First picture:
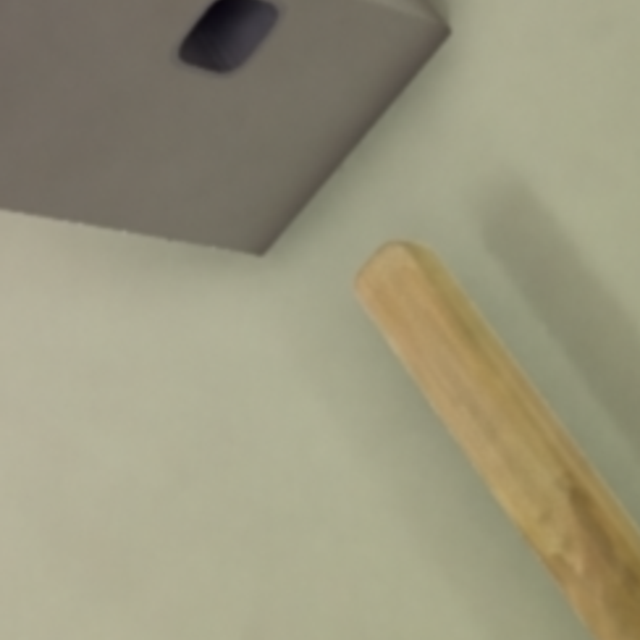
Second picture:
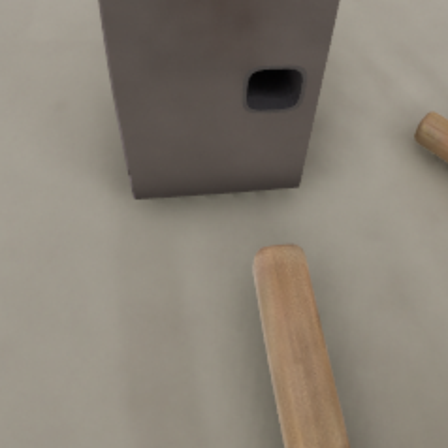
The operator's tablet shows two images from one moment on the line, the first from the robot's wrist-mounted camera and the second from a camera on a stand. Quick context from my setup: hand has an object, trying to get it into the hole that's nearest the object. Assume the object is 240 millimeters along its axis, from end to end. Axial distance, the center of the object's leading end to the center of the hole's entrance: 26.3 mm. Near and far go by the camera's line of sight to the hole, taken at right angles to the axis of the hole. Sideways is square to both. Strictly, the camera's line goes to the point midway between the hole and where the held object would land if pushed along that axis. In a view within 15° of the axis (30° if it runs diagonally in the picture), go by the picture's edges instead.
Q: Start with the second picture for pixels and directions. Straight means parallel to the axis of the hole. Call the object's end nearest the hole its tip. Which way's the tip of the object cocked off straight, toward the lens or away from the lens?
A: Toward

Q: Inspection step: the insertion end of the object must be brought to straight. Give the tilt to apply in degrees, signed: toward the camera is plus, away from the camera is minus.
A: -2°

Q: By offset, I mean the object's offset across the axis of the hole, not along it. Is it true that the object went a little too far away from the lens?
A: Yes

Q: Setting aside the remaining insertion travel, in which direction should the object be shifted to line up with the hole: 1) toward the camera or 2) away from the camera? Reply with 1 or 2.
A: 1
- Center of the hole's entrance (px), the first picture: [228, 33]
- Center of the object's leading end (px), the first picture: [385, 260]
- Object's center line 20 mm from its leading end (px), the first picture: [501, 422]
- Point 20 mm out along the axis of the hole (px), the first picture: [327, 175]
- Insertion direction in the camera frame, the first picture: [-0.49, -0.72, 0.49]
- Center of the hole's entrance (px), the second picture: [274, 90]
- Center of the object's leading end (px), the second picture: [276, 252]
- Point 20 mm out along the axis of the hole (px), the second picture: [298, 186]
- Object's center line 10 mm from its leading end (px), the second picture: [289, 316]
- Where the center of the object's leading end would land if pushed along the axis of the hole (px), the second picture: [250, 121]
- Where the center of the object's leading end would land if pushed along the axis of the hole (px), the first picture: [256, 74]
